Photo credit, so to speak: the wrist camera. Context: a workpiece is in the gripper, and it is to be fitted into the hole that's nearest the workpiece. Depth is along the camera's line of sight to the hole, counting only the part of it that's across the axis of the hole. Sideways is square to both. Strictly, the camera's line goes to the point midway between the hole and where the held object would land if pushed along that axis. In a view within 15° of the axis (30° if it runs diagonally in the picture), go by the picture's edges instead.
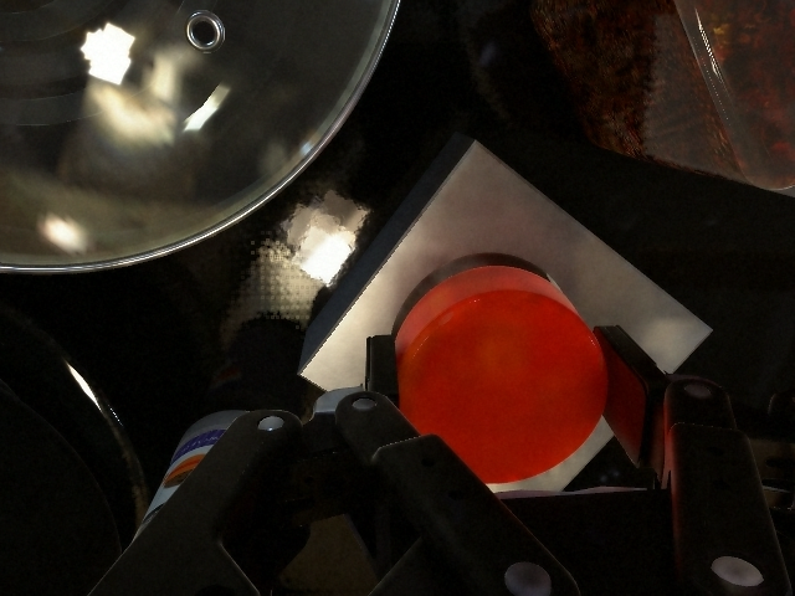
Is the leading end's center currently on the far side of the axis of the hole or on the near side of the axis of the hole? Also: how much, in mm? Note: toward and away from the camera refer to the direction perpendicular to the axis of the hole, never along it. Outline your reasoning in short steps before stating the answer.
Leading end at (487, 359), hole at (481, 342)
Gap along the axis ≈ 12.9 mm
Pushed straight in, it lands at (479, 341)
Its miss has a component of 1.7 px to the near side
Scale that way ≈ 2.94 px/mm
Offset = 1.7 / 2.94 = 0.6 mm
Answer: Near side, 0.6 mm
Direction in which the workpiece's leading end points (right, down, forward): [-0.03, -0.32, 0.95]
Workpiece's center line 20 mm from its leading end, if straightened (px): (503, 391)
